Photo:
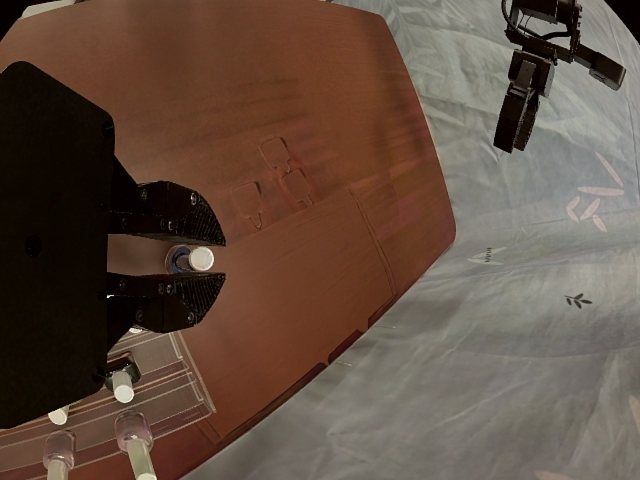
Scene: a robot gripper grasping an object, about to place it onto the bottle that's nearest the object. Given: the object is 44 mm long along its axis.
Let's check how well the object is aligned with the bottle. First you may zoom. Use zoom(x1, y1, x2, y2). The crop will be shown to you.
zoom(160, 200, 260, 300)
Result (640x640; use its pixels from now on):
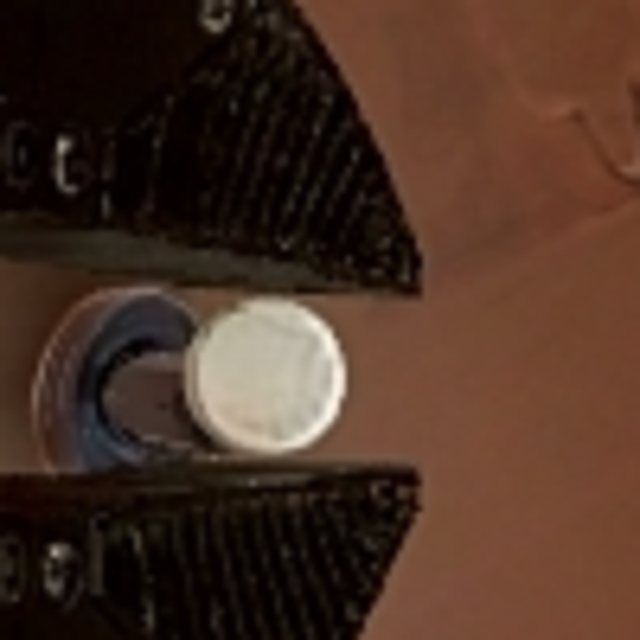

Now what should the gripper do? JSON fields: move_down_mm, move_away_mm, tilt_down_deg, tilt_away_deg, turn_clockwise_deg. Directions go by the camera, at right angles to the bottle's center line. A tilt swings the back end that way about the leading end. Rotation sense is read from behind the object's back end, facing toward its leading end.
{"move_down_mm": 3.8, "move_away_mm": 2.6, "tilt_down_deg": 0, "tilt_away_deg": 15, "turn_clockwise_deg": 0}

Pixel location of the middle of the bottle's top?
(219, 405)

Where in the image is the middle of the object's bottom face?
(256, 377)

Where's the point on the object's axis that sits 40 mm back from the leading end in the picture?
(267, 377)

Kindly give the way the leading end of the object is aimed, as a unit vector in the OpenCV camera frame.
[-0.42, 0.06, 0.91]

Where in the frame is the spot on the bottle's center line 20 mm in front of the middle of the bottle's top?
(262, 410)

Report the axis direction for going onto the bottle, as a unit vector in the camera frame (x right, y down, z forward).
[-0.64, 0.04, 0.77]

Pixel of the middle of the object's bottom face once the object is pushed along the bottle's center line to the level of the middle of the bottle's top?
(202, 374)

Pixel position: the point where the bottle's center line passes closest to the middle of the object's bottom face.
(274, 411)
